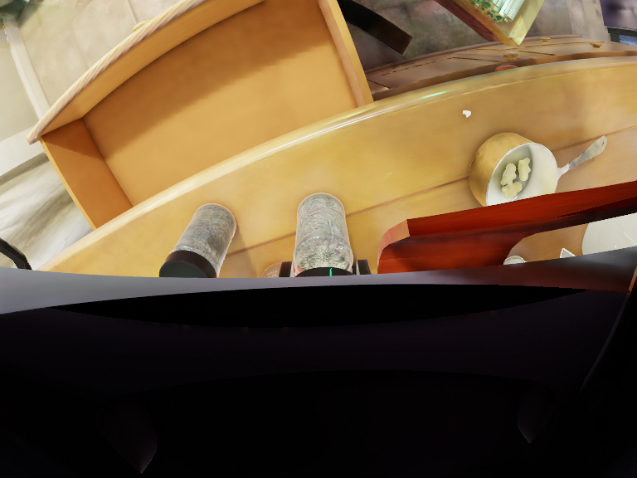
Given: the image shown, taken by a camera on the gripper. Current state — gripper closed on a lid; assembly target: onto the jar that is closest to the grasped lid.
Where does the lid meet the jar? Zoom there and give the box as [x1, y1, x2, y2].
[260, 200, 430, 370]
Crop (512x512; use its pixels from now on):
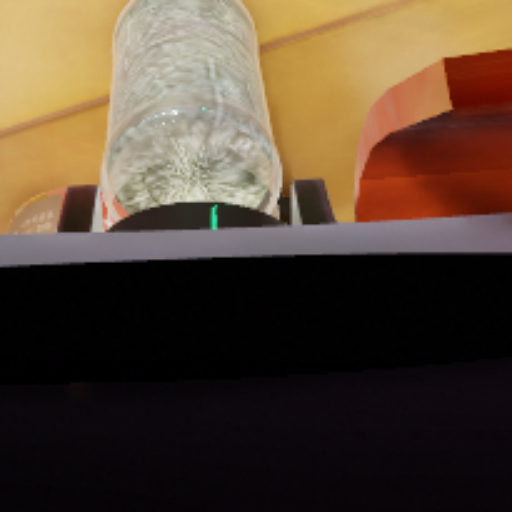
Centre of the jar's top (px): (191, 187)
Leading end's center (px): (197, 262)
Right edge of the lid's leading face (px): (303, 257)
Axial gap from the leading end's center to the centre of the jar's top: 31.3 mm
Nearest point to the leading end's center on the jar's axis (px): (195, 278)
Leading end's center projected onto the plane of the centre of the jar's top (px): (192, 172)
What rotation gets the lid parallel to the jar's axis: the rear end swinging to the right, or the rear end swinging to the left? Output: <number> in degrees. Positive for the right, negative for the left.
1
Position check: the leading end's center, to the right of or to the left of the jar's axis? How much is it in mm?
Right, 0.5 mm
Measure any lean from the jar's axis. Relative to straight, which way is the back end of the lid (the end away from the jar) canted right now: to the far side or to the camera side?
Far side
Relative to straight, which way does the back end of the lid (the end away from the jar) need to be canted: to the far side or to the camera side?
Camera side
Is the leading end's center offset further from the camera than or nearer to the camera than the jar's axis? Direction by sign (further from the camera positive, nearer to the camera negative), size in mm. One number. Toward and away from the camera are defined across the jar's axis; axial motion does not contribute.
-4.7
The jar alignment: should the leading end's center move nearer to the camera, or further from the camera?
Further
